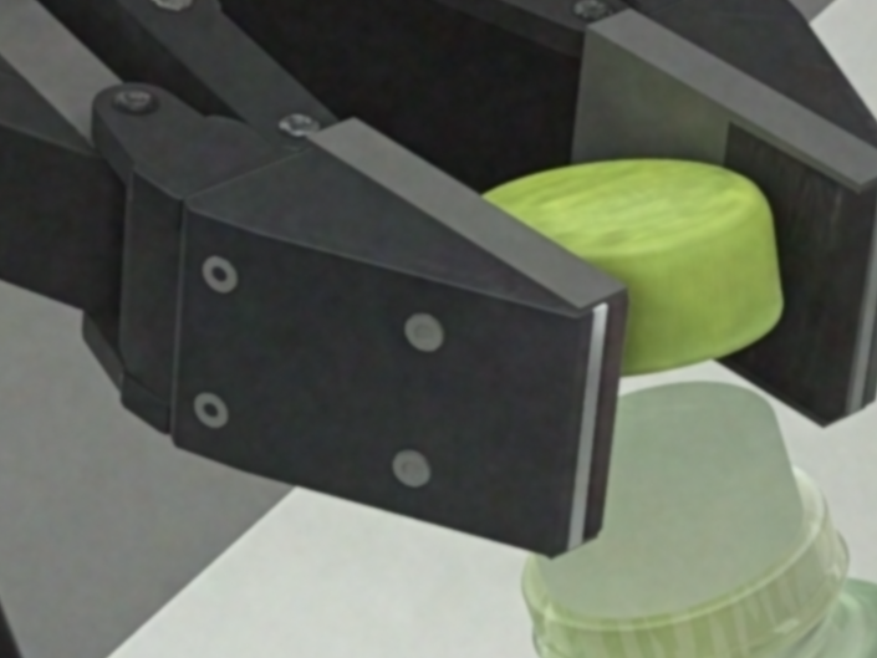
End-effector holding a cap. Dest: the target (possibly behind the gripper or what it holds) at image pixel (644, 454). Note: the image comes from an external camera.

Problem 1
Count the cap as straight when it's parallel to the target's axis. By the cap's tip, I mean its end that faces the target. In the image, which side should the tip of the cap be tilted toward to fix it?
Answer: Right
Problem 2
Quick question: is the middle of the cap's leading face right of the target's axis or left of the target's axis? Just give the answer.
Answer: Right
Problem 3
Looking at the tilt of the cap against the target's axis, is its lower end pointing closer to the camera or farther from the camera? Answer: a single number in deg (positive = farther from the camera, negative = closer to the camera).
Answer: -8
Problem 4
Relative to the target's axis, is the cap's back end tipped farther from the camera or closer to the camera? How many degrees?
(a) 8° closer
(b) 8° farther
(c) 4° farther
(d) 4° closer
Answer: b
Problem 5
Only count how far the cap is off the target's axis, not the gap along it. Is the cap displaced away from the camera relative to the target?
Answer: Yes
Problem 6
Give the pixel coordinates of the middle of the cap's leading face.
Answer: (618, 323)
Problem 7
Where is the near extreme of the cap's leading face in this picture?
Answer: (640, 376)
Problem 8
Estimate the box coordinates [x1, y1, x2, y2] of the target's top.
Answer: [513, 380, 777, 530]
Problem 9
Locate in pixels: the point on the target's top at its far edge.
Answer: (624, 392)
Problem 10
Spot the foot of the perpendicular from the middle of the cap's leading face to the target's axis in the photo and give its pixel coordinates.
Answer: (605, 331)
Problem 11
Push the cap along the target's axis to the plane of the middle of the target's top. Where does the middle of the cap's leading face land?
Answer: (657, 445)
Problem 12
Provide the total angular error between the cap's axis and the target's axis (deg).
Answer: 13°
